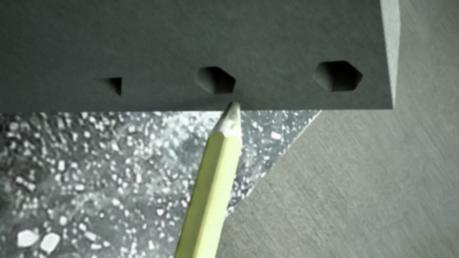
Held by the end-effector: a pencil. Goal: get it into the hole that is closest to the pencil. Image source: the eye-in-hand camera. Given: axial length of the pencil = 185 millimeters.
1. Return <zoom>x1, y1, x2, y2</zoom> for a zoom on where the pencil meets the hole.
<zoom>130, 60, 320, 250</zoom>
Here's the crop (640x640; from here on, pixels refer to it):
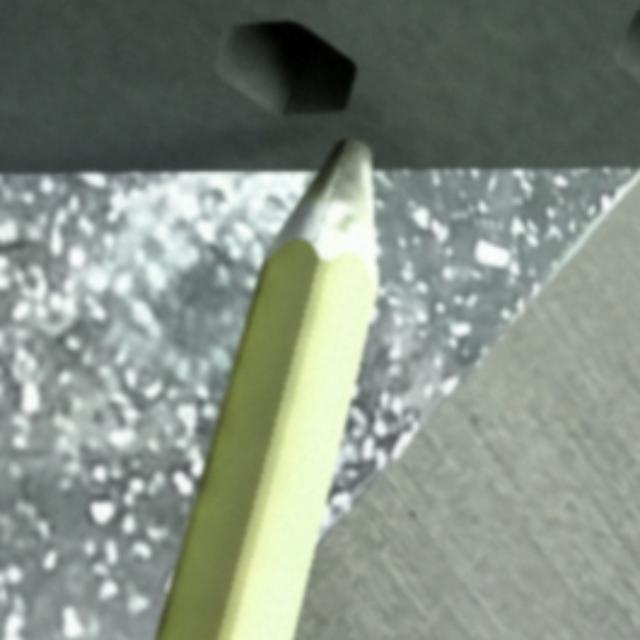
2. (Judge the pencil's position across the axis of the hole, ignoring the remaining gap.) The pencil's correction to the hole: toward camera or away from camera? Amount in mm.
Toward camera, 2.6 mm.
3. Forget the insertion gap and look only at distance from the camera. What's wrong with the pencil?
Too far from the camera.
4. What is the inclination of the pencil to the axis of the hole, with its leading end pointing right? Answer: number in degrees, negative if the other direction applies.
-1
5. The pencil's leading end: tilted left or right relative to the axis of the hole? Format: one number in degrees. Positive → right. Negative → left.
-1
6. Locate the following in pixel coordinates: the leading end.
[354, 144]
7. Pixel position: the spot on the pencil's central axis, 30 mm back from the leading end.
[244, 558]
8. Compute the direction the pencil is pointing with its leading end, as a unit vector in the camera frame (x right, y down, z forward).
[0.22, -0.83, 0.52]
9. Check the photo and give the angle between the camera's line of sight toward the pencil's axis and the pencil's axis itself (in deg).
56°
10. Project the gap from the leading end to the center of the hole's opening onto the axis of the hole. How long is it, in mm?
2.4 mm
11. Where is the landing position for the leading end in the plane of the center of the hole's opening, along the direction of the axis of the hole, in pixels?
[362, 116]
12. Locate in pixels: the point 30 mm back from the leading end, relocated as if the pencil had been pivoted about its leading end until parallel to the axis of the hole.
[240, 553]
